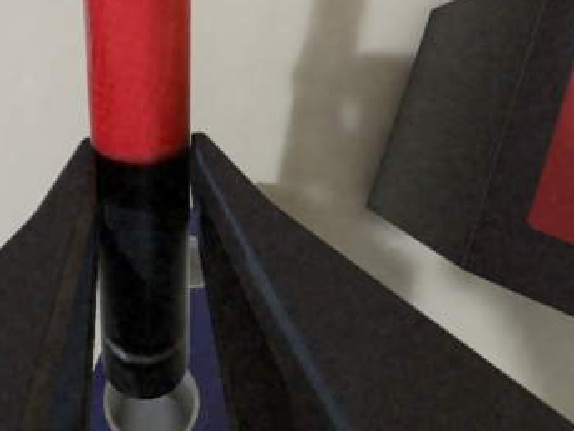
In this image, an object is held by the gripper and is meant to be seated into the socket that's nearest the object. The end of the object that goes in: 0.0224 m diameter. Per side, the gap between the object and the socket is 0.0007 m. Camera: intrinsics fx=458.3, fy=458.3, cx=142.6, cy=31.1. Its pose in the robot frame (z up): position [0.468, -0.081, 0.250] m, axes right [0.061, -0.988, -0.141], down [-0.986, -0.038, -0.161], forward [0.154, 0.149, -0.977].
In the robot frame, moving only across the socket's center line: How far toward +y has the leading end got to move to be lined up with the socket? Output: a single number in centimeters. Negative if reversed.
-0.1
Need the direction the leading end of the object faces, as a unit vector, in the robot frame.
[-0.91, -0.02, -0.41]
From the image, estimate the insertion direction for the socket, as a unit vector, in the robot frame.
[-0.91, 0.00, -0.41]
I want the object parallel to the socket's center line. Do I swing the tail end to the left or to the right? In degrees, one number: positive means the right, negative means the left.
1.1
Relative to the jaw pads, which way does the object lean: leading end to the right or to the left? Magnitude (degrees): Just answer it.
0.2° left
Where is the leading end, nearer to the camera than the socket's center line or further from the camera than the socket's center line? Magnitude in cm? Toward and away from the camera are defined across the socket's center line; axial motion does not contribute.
0.2 cm nearer
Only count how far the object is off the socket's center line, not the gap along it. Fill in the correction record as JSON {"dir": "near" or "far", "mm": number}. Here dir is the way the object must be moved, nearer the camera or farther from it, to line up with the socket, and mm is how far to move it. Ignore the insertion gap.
{"dir": "far", "mm": 2}
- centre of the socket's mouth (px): (151, 396)
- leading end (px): (145, 360)
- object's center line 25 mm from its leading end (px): (143, 281)
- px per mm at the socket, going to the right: 3.6
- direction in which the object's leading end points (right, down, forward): [0.02, 0.97, 0.26]
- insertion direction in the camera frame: [0.00, 0.96, 0.26]
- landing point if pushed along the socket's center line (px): (145, 403)
